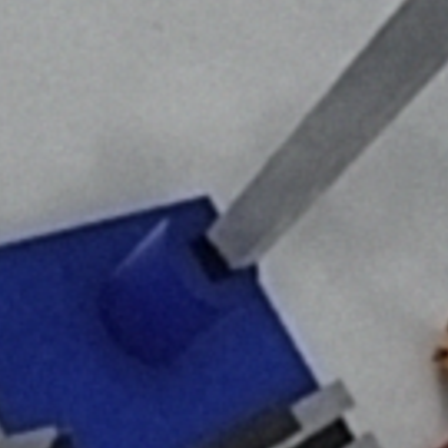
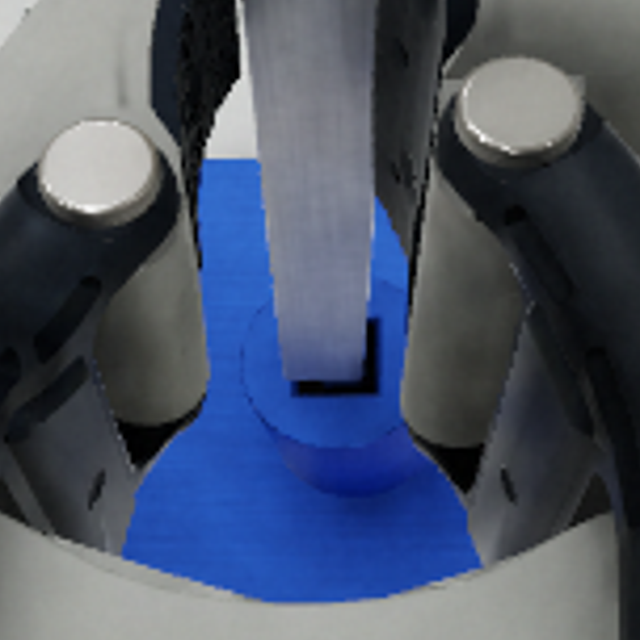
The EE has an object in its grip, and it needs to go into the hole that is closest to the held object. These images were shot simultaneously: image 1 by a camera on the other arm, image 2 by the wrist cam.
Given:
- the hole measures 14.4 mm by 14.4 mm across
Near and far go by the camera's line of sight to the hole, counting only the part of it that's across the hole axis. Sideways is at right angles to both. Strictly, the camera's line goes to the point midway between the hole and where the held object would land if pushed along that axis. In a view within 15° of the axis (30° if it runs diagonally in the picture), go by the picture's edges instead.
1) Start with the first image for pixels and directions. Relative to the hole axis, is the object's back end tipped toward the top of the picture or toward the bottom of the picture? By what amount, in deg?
up, 6 degrees
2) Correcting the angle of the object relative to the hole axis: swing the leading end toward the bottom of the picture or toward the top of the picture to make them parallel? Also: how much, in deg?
up, 6 degrees
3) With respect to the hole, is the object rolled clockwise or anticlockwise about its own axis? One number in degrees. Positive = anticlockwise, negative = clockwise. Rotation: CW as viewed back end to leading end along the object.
+2
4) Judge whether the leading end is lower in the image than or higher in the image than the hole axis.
lower
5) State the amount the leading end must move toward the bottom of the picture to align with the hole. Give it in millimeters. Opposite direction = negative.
-2
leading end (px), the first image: (232, 247)
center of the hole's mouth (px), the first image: (214, 256)
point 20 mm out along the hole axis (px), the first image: (255, 219)
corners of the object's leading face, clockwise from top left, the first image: (205, 233), (232, 224), (259, 261), (233, 271)
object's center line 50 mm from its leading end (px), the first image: (344, 124)
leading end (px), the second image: (322, 344)
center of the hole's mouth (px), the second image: (337, 357)
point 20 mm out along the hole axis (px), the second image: (324, 320)
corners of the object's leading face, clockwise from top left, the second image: (283, 309), (360, 308), (362, 380), (283, 381)
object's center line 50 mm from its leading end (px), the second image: (320, 241)
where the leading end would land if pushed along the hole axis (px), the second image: (327, 358)
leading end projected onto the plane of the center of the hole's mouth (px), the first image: (217, 261)
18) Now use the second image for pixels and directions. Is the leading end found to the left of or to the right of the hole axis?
left
